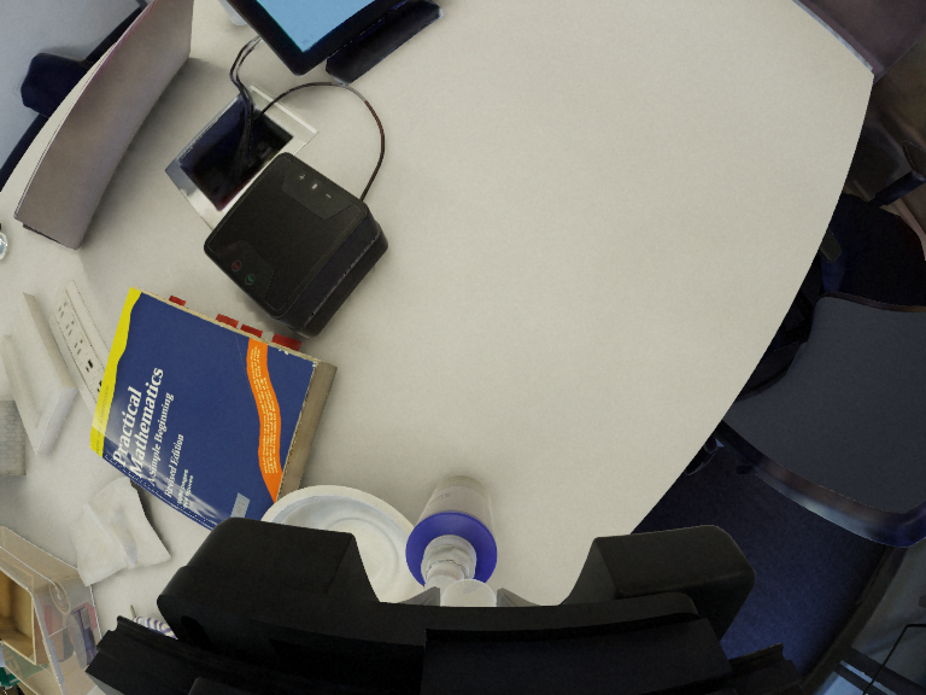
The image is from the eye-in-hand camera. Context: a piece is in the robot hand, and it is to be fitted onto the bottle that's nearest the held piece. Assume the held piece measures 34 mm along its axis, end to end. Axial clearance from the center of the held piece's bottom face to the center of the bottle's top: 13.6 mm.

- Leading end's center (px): (468, 602)
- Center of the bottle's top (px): (443, 592)
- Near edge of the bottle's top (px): (445, 575)
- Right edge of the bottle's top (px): (463, 595)
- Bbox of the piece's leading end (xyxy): [440, 578, 496, 625]
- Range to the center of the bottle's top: 19.3 cm
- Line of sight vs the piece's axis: 26°
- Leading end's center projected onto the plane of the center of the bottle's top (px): (469, 589)
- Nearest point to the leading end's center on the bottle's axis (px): (440, 605)
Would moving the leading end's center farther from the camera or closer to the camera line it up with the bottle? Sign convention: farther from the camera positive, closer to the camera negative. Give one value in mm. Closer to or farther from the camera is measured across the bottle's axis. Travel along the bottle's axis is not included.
+3
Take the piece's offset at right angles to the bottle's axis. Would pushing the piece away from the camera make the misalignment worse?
No
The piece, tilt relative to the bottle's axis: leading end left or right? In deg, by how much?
0°
